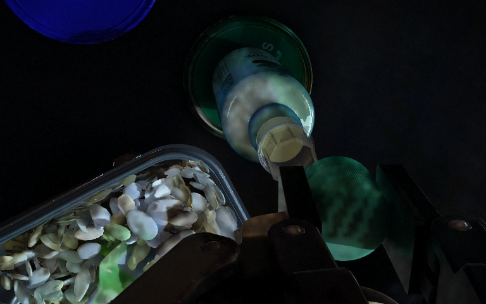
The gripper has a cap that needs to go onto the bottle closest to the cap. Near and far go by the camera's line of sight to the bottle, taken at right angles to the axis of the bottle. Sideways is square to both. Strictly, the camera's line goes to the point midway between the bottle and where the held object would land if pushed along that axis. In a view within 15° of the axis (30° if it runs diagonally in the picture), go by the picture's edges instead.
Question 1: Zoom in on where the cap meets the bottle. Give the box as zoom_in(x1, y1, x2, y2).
zoom_in(230, 30, 450, 250)
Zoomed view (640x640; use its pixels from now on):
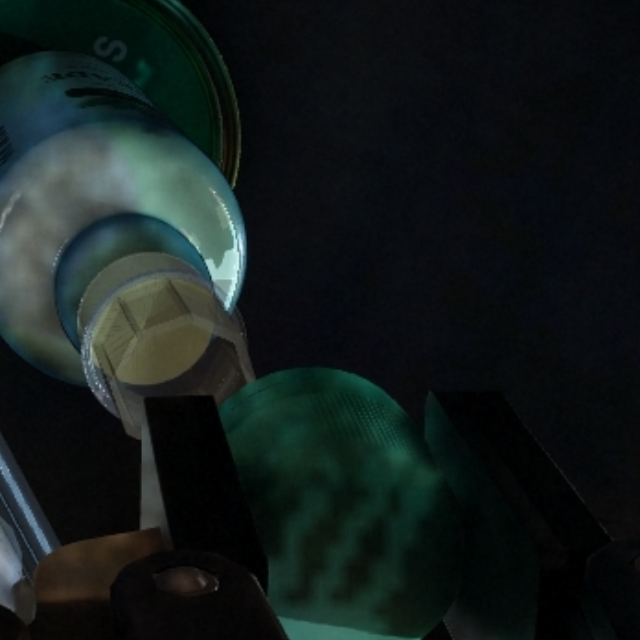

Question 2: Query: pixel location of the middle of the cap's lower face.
[304, 472]

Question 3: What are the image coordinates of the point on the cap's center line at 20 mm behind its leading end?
[340, 560]

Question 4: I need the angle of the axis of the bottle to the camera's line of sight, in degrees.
23 deg

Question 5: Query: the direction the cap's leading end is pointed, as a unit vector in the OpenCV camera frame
[-0.03, -0.36, 0.93]

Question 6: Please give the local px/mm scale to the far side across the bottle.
6.7

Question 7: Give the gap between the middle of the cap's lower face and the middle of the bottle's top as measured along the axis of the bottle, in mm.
47.4 mm

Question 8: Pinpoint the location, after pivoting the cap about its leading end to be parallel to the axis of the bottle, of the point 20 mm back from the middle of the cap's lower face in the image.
[357, 552]

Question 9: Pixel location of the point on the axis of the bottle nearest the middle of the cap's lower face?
[266, 531]

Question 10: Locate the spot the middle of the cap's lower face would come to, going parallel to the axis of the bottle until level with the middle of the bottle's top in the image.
[213, 337]

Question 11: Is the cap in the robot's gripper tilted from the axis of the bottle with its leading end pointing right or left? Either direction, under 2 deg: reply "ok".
right

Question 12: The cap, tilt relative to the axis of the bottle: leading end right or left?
right

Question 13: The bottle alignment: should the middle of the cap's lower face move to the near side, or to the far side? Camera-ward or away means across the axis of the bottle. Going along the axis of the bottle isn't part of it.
far side

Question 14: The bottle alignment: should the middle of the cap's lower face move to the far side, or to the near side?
far side
